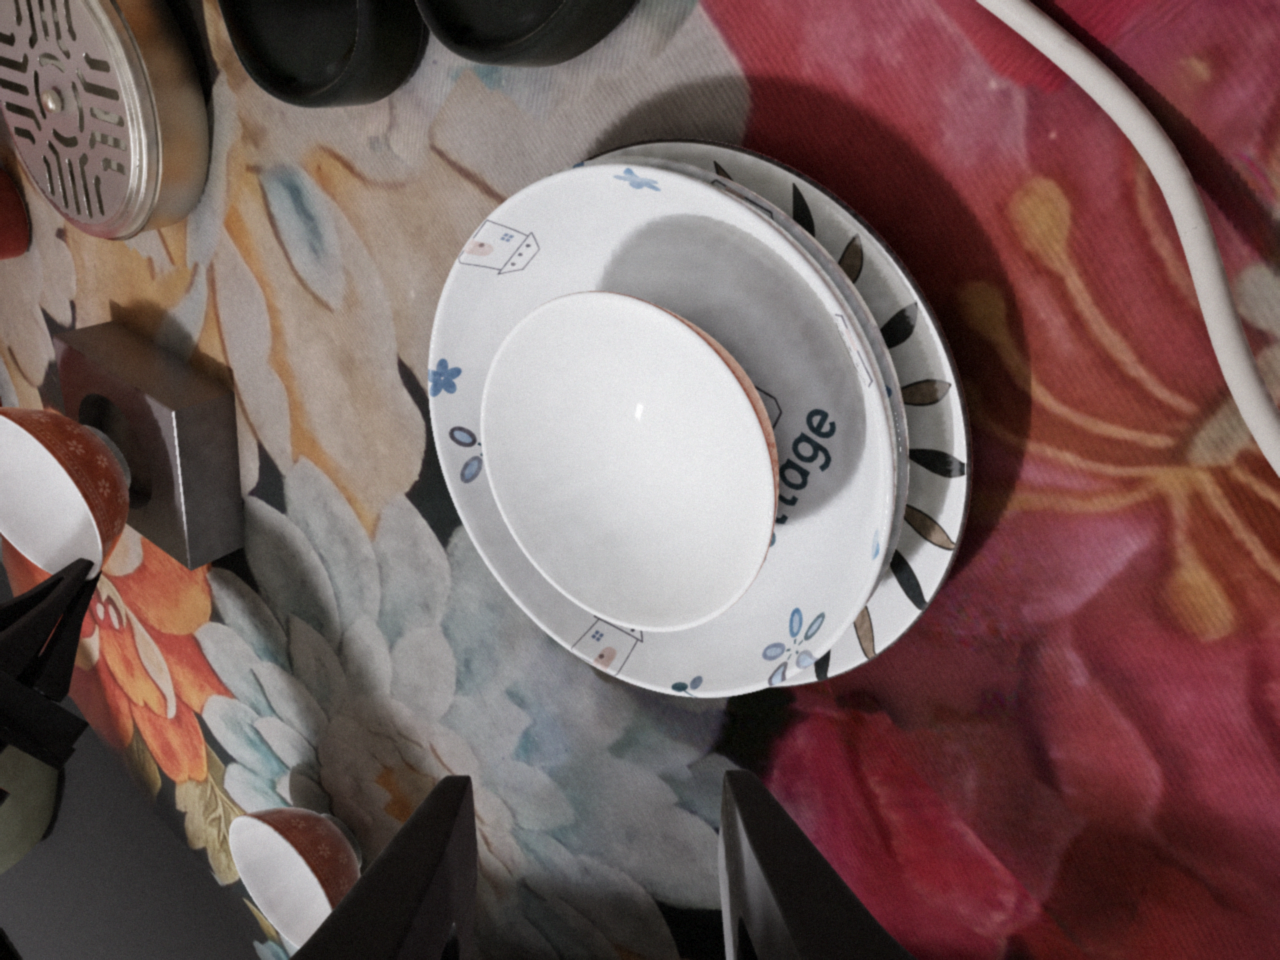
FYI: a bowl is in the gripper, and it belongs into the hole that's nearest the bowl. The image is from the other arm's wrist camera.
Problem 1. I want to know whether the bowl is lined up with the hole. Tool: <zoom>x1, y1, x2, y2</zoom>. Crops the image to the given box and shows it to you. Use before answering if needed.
<zoom>0, 360, 220, 580</zoom>
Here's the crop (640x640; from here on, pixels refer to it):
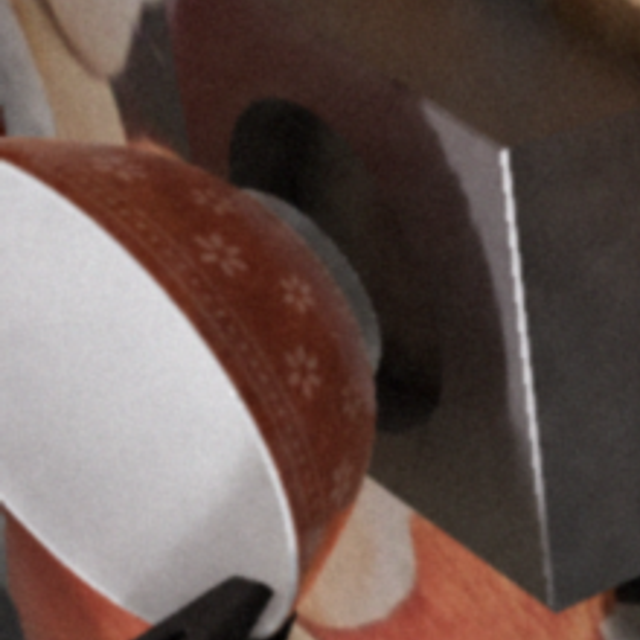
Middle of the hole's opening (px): x=333, y=269
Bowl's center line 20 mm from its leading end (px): x=211, y=335
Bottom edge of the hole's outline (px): x=409, y=434
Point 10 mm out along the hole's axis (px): x=285, y=286
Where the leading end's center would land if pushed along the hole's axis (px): x=328, y=278
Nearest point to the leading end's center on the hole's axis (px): x=303, y=280
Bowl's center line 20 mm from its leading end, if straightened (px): x=199, y=322

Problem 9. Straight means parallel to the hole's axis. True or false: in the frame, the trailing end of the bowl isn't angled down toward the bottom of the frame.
False

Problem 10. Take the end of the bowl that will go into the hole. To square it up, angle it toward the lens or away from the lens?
Toward the lens

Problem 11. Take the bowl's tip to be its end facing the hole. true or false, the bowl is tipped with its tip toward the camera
false

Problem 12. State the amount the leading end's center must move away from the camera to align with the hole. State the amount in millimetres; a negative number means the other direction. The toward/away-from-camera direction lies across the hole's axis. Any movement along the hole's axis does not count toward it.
-4.0

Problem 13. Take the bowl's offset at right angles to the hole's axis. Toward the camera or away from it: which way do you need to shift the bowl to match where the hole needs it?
Toward

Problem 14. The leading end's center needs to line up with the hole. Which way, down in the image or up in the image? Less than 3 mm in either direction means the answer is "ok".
ok

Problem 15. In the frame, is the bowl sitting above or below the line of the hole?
Below
